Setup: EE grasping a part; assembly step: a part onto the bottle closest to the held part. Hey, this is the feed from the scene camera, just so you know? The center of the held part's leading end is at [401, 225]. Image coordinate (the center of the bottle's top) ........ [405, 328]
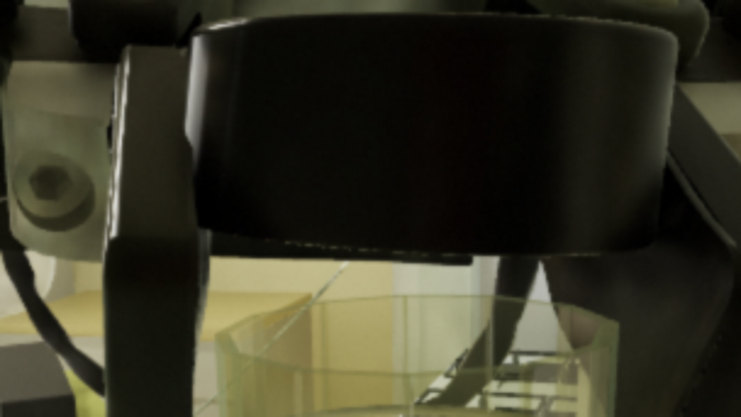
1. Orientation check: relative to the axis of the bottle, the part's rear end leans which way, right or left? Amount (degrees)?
right, 6°
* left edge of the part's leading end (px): [178, 214]
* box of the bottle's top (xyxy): [214, 294, 618, 376]
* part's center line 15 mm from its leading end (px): [419, 46]
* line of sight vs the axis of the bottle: 78°
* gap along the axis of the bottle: 8.9 mm
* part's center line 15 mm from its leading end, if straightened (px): [400, 47]
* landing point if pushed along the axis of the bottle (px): [402, 324]
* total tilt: 6°
